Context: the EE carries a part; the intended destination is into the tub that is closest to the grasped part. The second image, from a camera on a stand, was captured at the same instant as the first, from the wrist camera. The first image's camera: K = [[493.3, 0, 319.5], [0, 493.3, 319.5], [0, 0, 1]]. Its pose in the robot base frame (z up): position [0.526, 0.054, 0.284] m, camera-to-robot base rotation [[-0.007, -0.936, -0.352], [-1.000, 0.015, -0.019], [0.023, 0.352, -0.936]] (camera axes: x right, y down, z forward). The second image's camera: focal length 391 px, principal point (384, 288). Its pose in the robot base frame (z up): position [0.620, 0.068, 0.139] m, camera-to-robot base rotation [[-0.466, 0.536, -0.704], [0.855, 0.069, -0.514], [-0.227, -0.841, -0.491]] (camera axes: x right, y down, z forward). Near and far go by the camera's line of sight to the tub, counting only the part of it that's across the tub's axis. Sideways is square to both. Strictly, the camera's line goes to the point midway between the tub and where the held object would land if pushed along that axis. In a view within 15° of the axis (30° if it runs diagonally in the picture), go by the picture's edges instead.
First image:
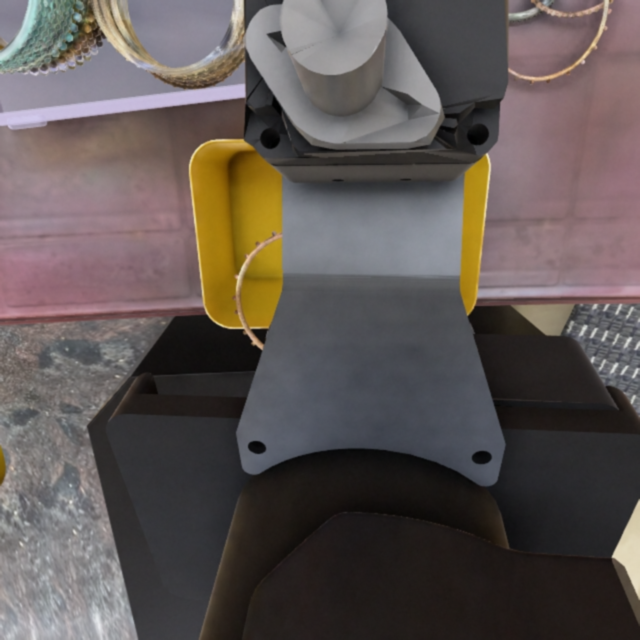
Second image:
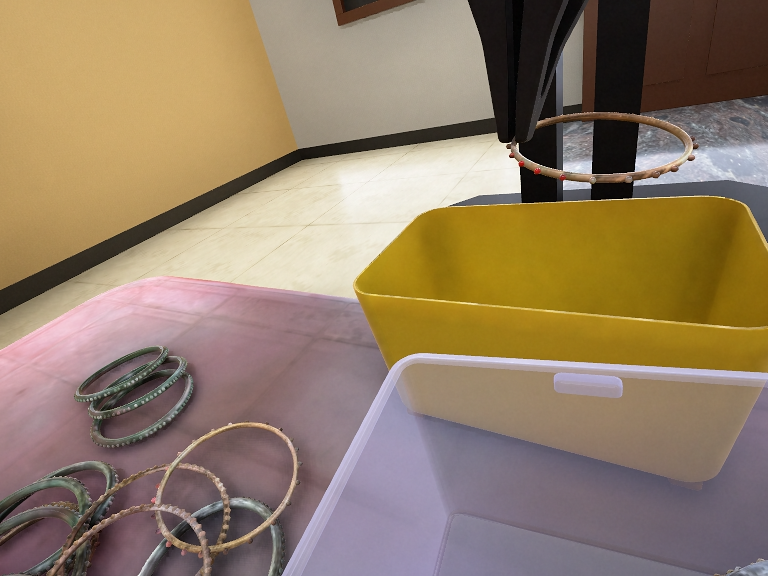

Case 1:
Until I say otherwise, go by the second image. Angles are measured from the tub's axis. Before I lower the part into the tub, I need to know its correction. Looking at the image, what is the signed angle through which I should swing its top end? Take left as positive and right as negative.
8°
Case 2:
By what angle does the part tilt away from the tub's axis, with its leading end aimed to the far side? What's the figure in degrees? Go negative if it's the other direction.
8
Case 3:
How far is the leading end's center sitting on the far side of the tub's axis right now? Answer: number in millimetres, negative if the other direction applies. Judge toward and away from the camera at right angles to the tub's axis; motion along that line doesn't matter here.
15.8
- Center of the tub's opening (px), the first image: (340, 239)
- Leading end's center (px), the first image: (304, 299)
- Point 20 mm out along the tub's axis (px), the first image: (343, 248)
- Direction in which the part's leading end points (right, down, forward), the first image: [0.13, -0.24, 0.96]
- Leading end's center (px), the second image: (594, 146)
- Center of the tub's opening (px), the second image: (537, 245)
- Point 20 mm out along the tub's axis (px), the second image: (535, 194)
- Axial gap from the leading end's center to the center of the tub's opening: 29.2 mm
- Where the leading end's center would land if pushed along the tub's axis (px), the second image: (591, 224)
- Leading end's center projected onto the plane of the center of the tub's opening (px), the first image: (304, 279)
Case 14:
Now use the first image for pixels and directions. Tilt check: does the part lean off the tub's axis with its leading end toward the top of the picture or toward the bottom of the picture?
Down
